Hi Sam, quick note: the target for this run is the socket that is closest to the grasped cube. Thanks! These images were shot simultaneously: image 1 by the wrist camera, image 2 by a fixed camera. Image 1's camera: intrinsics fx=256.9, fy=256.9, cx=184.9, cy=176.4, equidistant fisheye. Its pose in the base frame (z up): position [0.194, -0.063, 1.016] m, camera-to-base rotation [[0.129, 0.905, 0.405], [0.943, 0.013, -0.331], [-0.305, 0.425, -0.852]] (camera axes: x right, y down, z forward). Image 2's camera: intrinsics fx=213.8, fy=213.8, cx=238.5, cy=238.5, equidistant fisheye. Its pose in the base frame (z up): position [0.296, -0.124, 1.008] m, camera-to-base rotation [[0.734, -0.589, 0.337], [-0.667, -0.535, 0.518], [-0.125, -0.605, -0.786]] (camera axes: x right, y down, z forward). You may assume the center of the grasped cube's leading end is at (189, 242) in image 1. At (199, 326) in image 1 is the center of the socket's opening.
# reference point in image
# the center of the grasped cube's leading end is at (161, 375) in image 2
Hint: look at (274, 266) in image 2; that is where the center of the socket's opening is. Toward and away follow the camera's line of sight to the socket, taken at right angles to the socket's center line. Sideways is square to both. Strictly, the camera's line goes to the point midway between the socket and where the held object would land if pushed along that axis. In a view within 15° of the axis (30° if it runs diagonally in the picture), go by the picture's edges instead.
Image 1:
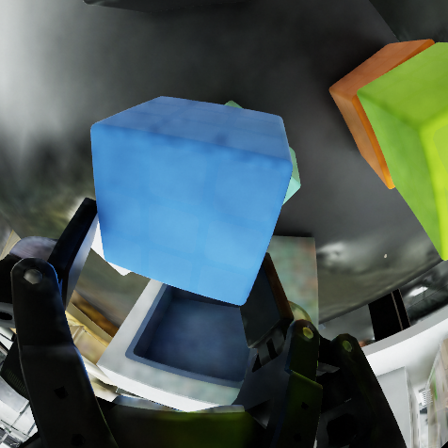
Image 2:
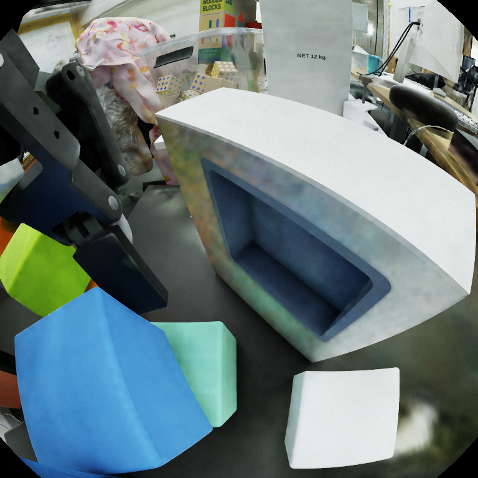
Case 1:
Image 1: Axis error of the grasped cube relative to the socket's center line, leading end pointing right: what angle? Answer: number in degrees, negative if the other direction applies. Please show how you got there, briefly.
Leading end at (189, 242)
50 mm back along its center line: (201, 136)
If it were straight, that would be at (172, 134)
The difference has a component of 27.5 px right
At about 2.75 px/mm, that's 27.5 / 2.75 = 10.0 mm
Its rear end leans asin(10.0 / 50) = 12° that way, so its leading end points left
Final answer: -12
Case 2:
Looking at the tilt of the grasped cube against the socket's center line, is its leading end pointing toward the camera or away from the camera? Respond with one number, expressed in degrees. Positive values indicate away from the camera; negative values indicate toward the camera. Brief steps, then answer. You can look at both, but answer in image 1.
If it were straight, the grasped cube would be seen about 52° from end-on
It's seen about 48° from end-on
Its rear end leans 52 - 48 = 4° toward the camera, so its leading end points away from the camera
Final answer: 4
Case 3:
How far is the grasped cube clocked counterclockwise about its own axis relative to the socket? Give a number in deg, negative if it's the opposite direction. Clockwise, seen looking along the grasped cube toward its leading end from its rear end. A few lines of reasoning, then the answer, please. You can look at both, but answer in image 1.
Across its leading end, its midline runs from (132, 224) to (252, 258)
Matched to the socket, that would run from (132, 224) to (252, 259)
So it's rolled about 1° counterclockwise
Final answer: 1
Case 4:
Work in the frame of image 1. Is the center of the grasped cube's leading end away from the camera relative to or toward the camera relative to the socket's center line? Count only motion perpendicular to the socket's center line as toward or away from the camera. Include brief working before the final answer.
Image 1: leading end at (189, 242), socket at (199, 326)
Image 2: leading end at (161, 375), socket at (274, 266)
Let g be the gap along the axis, d the offset away from image 1's camera, and s the offset to the right in image 1
s ≈ 1.9 mm
In image 1 it looks 38.2 mm out along the axis: 0.54 g + 0.84 d - 0.01 s = 38.2
In image 2 it looks 57.6 mm out along the axis: 0.93 g + 0.27 d + 0.26 s = 57.6
Solving: g = 59.3 mm, d = 7.4 mm
Final answer: away
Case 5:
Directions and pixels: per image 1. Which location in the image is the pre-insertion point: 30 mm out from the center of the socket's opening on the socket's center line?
(194, 295)
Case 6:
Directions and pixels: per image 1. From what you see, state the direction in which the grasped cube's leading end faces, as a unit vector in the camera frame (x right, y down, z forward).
[-0.08, 0.88, 0.47]
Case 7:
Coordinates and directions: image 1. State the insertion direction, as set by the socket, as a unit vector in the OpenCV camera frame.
[0.13, 0.90, 0.41]
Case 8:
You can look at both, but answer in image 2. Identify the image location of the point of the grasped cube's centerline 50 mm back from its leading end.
(76, 405)
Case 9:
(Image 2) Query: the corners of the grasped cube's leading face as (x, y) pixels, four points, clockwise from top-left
(97, 283), (164, 327), (215, 428), (164, 471)
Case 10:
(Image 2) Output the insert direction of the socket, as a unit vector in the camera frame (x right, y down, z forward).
[0.73, -0.59, 0.34]
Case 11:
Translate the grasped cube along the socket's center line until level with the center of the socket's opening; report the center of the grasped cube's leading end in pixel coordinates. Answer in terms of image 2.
(276, 277)
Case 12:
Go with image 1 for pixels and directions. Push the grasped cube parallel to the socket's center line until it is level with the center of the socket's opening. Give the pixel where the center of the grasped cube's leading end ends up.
(201, 316)
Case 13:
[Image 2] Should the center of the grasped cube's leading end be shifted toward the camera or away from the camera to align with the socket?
toward
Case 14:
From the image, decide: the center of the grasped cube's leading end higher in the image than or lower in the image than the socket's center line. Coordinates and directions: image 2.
lower
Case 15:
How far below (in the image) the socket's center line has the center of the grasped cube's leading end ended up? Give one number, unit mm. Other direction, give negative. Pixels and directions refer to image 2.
3.5
